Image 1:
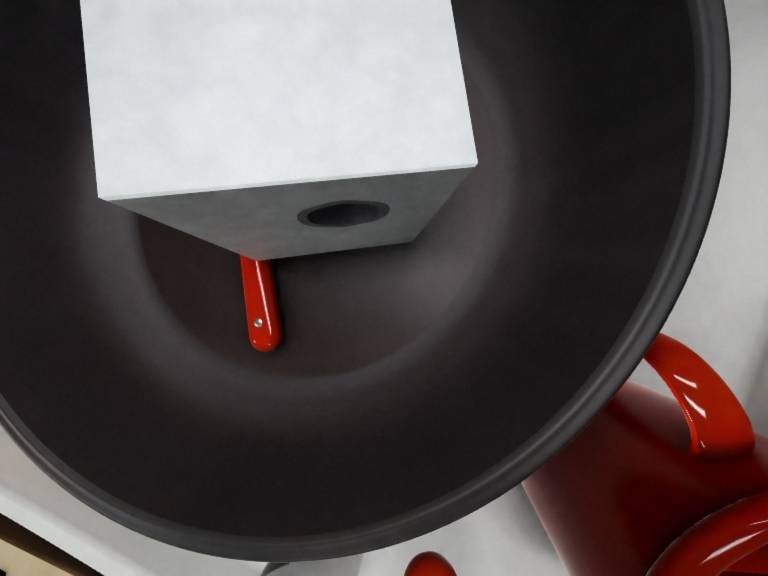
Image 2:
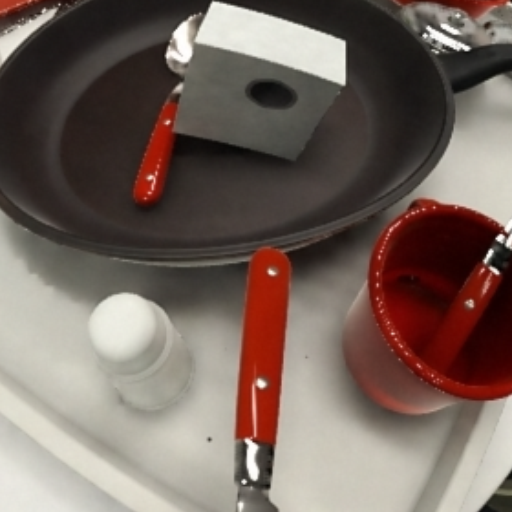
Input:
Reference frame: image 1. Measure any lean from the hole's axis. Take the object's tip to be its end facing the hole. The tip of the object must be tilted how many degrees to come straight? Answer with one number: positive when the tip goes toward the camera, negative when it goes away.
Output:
+15.1°

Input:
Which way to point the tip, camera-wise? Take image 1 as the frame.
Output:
Toward the camera.

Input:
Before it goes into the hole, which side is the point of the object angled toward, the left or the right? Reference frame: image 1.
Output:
It's angled toward the right.

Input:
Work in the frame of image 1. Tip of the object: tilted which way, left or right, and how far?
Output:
3.2° to the right

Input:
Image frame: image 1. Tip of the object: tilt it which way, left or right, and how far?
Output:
3.2° to the left

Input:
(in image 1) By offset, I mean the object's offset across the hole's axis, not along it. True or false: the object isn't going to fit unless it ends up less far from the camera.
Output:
False

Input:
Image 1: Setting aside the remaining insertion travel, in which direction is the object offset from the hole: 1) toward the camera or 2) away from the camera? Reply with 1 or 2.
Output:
1

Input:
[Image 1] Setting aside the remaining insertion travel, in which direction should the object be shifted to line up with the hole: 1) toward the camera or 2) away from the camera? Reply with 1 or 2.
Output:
2

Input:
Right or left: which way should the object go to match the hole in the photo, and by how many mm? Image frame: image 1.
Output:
Left, 10.2 mm

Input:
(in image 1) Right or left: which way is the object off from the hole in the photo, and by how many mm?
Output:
Right, 10.2 mm
